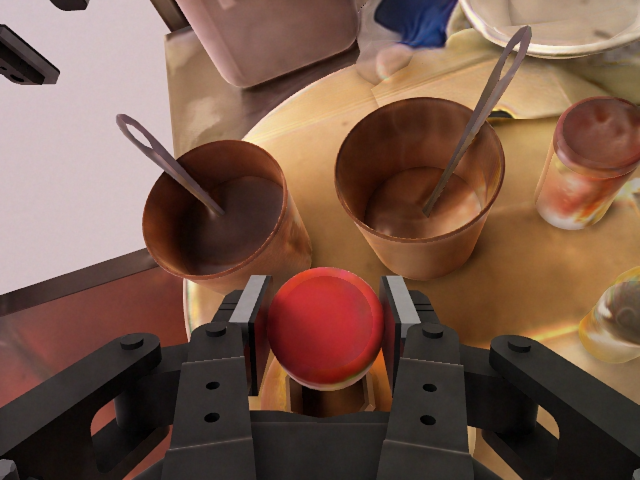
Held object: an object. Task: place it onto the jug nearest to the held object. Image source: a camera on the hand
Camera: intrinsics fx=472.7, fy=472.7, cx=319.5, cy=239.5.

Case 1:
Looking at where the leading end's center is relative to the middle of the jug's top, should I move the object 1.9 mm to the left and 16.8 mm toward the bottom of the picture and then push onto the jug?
No. Swing the object's tail end 13 degrees to the left, pivoting on its leading end. Then make that move, and guide it straight on.
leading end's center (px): (326, 335)
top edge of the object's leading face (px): (326, 285)
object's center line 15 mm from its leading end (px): (326, 325)
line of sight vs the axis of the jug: 14 degrees
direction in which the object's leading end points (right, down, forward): [0.02, 0.39, 0.92]

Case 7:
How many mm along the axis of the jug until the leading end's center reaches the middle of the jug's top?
Can't tell exactly from nearly end-on: about 0 to 10 mm. A look from the side would settle it.
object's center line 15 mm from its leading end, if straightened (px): (315, 325)
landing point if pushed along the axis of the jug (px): (331, 340)
